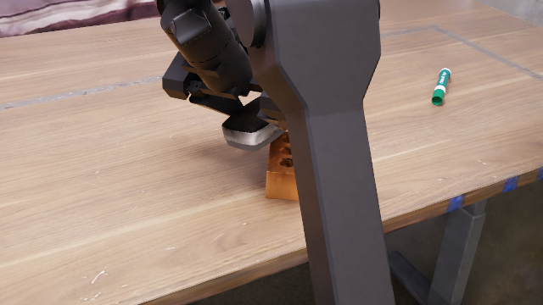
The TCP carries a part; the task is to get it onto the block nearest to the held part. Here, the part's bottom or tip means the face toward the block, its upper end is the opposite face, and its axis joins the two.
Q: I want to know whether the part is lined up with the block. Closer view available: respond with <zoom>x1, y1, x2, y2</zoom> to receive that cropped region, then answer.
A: <zoom>200, 90, 340, 230</zoom>
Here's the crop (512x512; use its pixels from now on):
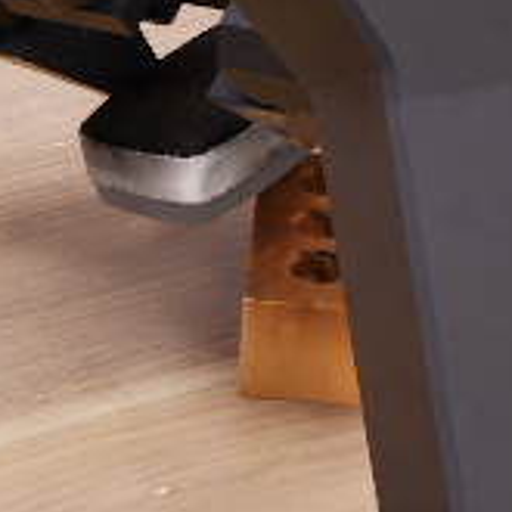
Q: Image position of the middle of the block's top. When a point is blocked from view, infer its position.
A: (318, 224)
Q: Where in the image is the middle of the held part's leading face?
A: (236, 147)
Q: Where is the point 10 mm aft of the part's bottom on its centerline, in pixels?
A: (233, 121)
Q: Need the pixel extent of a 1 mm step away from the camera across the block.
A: 1.5
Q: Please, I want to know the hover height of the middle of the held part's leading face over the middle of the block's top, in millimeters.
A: 23
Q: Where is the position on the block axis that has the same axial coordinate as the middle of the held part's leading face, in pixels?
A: (322, 165)
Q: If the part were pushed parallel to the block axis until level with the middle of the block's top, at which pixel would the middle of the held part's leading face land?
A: (233, 205)
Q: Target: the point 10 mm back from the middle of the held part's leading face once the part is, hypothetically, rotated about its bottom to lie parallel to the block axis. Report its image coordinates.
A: (238, 121)
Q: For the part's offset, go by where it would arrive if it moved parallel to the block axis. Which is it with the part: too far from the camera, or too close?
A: Too far from the camera, 8 mm.
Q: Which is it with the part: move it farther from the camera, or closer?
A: Move it closer to the camera, 8 mm.
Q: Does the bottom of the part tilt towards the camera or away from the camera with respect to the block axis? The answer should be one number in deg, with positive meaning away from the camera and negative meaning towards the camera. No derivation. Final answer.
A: -2
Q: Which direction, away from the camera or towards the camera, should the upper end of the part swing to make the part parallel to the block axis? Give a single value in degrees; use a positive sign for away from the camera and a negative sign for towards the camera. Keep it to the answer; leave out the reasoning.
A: -2
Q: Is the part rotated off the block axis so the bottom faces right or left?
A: Right
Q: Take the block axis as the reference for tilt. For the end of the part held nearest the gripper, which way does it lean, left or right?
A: left
